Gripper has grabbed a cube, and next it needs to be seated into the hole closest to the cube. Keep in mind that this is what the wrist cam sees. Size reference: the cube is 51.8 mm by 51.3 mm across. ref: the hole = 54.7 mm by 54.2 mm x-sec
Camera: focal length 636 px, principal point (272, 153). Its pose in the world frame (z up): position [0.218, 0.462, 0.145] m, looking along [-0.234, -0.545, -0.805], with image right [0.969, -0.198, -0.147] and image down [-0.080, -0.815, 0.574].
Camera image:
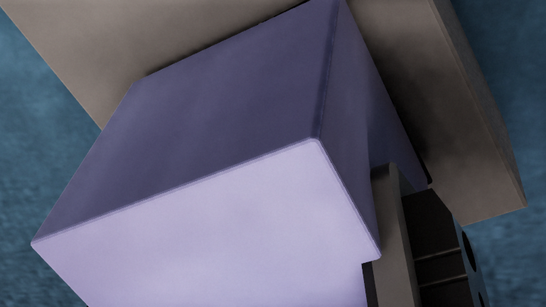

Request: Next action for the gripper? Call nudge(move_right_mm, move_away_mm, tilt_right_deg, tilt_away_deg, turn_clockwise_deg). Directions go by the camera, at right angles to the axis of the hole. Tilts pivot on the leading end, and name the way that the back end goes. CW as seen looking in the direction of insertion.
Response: nudge(0.3, 3.5, -1, 0, -2)
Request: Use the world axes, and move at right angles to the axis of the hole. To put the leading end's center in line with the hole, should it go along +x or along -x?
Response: -x
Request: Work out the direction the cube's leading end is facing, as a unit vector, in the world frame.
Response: [-0.01, 0.01, -1.00]
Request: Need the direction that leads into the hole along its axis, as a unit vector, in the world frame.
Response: [0.00, 0.00, -1.00]
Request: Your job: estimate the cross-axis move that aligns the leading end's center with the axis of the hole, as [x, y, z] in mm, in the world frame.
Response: [-1.1, -3.3, 0.0]
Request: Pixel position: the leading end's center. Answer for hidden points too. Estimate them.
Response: (285, 132)
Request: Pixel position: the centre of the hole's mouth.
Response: (285, 137)
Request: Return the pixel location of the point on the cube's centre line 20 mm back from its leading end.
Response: (273, 187)
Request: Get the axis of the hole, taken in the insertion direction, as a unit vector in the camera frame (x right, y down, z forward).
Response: [0.15, -0.57, 0.81]
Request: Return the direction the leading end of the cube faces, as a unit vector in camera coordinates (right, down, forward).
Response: [0.14, -0.58, 0.80]
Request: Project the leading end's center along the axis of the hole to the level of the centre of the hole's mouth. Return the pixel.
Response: (287, 125)
